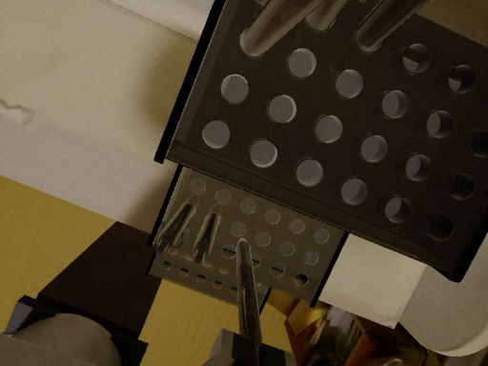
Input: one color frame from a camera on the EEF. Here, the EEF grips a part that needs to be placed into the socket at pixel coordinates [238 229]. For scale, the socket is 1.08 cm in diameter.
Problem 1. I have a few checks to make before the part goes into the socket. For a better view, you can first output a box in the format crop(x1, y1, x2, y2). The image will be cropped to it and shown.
crop(200, 190, 300, 290)
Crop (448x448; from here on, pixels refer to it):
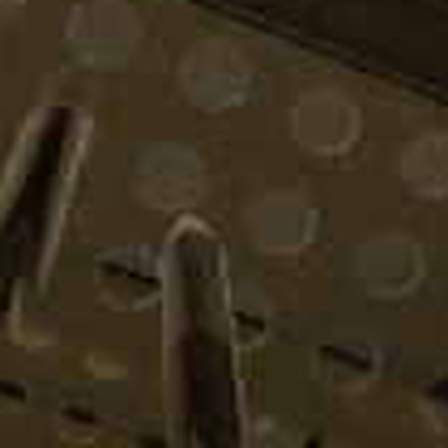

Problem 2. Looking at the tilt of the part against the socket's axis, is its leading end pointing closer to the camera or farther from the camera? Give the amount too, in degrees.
3.7° closer

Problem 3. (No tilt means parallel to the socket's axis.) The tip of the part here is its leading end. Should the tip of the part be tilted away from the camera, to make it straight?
Yes

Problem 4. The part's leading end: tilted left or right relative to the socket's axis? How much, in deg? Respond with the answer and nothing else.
1.0° right

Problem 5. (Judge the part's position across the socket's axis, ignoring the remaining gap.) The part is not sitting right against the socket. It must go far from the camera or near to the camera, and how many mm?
Near to the camera, by 8.0 mm.
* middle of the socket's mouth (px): [172, 179]
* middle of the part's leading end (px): [189, 224]
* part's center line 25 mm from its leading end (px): [194, 282]
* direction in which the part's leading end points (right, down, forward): [-0.04, -0.22, 0.97]

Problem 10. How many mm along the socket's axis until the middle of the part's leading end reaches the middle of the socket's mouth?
Can't tell exactly from this far: probably 0 to 8 mm. A closer look would settle it.
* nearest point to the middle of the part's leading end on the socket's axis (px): [172, 181]
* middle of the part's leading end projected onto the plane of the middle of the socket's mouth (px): [188, 222]
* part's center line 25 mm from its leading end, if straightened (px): [195, 272]
